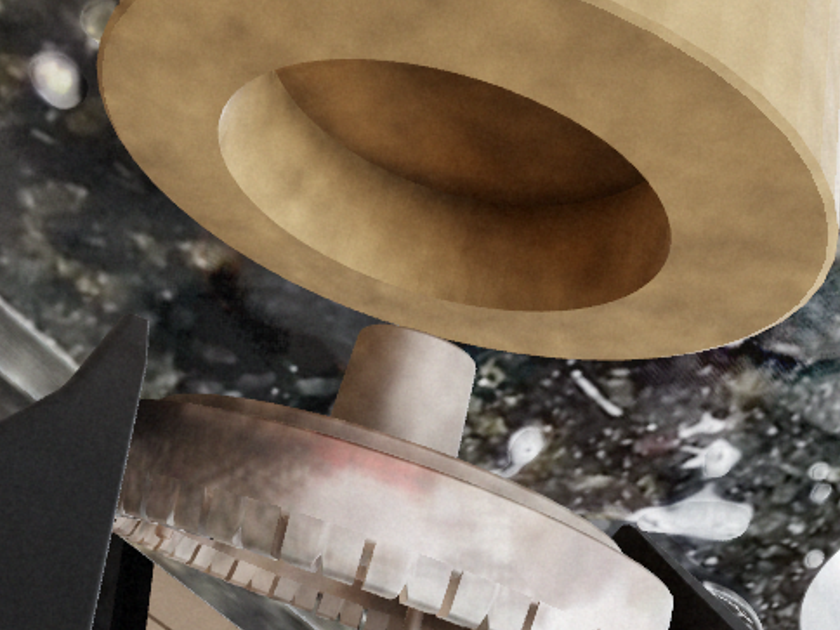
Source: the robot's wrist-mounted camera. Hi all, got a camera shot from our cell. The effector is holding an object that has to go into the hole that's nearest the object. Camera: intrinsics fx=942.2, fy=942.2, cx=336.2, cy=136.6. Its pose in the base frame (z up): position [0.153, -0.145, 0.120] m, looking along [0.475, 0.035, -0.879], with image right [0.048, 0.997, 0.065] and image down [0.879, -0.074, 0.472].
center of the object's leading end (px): x=417, y=349
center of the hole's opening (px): x=431, y=205
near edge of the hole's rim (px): x=466, y=75
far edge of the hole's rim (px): x=408, y=290
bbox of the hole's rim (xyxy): [218, 58, 669, 311]
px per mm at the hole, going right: 6.3
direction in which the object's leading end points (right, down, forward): [0.30, -0.82, 0.48]
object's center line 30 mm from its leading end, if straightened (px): x=361, y=545
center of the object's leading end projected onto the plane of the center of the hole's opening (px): x=449, y=236
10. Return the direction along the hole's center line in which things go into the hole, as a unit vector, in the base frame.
[-0.46, 0.38, -0.80]
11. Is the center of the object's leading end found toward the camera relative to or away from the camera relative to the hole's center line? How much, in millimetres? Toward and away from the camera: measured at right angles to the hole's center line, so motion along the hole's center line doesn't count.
away, 8.9 mm
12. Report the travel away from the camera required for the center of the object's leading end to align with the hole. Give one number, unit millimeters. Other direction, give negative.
-8.9
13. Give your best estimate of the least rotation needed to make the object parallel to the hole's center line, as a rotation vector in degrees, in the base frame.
[0, -1, -1]
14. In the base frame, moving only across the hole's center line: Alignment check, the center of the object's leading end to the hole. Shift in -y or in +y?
-y
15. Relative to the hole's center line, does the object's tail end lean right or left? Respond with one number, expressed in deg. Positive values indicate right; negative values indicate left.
0
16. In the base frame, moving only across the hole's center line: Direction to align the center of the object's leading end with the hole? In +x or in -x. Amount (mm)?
-x, 8.6 mm
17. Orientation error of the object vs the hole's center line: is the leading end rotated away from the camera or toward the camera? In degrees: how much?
toward, 1°
